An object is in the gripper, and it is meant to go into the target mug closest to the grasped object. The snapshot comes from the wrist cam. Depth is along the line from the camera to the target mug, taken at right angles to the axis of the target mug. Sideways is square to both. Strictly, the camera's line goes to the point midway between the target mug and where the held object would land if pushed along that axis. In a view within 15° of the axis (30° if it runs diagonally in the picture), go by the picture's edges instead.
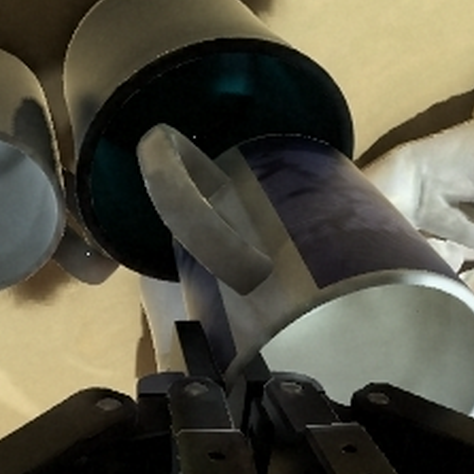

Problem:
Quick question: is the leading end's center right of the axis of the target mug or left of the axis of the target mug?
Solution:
Right

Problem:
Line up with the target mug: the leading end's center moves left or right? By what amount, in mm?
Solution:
7 mm left

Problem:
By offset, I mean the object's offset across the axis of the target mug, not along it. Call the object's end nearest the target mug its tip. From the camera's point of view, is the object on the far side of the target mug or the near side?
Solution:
The far side

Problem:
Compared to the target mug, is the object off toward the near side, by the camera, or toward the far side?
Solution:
Toward the far side, 25 mm.

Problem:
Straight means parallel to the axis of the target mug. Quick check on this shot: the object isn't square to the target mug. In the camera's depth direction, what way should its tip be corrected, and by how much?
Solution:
Toward the camera, 13°
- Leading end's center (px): (274, 231)
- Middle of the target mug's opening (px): (223, 178)
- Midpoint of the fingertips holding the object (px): (205, 352)
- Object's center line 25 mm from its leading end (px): (293, 266)
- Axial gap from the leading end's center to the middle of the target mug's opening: 10 mm
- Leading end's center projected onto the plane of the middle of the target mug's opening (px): (265, 214)
